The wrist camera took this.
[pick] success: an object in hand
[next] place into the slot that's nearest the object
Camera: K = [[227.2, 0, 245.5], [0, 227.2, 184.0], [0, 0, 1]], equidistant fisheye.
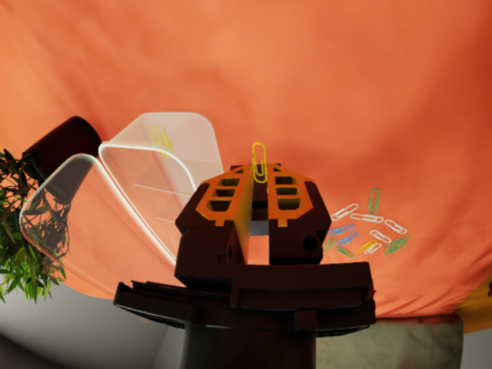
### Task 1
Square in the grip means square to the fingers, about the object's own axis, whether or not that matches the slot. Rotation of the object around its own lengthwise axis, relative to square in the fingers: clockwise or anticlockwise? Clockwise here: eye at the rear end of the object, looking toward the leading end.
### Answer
clockwise
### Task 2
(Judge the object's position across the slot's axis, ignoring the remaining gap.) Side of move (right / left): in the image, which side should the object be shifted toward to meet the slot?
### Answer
Left
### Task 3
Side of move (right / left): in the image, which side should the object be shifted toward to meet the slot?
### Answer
Left
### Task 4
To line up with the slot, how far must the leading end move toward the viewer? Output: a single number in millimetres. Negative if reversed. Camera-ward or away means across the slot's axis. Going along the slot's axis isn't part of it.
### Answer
9.6
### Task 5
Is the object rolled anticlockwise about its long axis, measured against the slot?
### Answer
no
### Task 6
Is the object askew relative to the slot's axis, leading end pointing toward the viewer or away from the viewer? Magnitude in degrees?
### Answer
away, 1°
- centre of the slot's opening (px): (259, 204)
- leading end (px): (260, 182)
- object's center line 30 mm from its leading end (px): (257, 148)
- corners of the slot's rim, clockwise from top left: (249, 201), (269, 200), (269, 208), (249, 208)
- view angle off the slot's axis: 37°
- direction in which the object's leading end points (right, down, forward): [0.11, 0.66, 0.75]
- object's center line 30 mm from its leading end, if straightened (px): (257, 148)
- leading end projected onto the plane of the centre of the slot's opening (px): (261, 193)
